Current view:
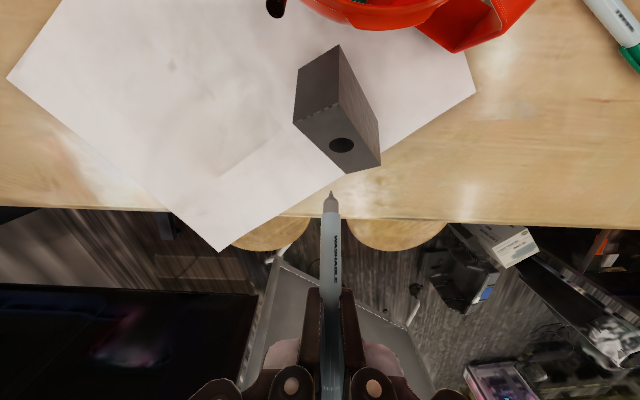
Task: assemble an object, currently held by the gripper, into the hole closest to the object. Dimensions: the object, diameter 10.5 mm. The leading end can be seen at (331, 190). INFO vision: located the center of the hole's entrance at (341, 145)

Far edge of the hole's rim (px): (341, 152)
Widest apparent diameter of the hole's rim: 25 px
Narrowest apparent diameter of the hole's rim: 15 px
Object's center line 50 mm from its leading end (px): (330, 286)
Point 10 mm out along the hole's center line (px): (341, 159)
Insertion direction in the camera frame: [0.04, -0.94, 0.34]
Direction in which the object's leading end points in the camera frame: [0.03, -0.92, 0.39]

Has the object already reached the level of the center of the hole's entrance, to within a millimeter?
No
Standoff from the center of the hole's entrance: 31 mm
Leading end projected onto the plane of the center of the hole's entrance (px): (332, 145)
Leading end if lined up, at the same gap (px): (341, 191)

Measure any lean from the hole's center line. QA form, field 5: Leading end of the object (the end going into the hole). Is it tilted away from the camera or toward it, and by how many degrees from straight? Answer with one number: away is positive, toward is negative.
3.1°

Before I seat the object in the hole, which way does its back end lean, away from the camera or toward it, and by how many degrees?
Toward the camera, by 3.1 degrees.

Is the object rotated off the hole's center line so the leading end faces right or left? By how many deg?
Left, 0.8°

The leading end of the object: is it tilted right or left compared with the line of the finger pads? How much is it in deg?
Left, 0.2°
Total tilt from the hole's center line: 3.2°
